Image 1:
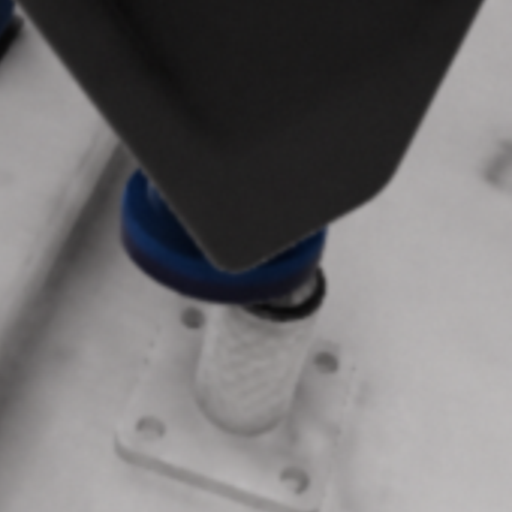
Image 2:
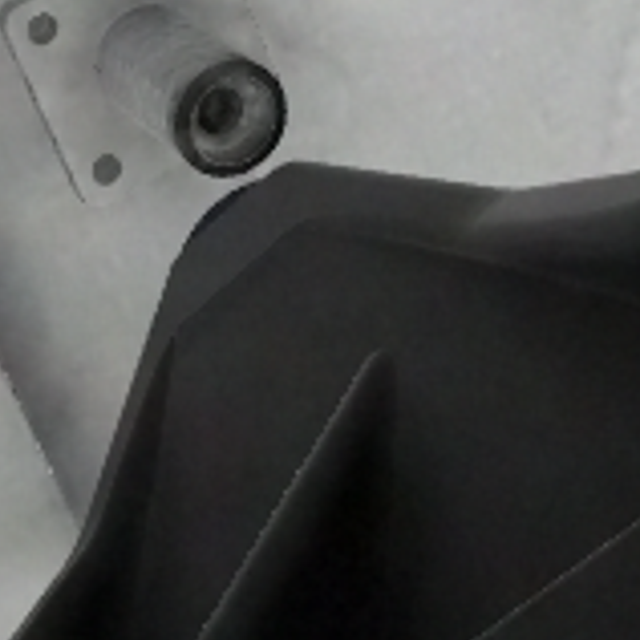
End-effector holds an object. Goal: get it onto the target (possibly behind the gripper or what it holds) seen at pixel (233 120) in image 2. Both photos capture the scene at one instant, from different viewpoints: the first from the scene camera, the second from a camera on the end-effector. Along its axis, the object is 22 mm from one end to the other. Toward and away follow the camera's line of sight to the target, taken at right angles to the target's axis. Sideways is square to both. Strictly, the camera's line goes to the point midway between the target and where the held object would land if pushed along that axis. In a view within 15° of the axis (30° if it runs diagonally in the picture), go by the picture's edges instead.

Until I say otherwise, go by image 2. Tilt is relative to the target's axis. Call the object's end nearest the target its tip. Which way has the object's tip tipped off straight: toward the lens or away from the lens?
Away from the lens, by 8.5°.
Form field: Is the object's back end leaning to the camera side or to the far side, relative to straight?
The back end leans 8.5° to the camera side.
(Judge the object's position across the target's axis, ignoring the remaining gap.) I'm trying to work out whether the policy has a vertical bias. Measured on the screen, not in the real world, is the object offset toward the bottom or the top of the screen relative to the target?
Bottom
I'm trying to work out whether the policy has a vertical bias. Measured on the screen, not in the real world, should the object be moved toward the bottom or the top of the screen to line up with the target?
Top
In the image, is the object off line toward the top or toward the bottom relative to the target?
Toward the bottom
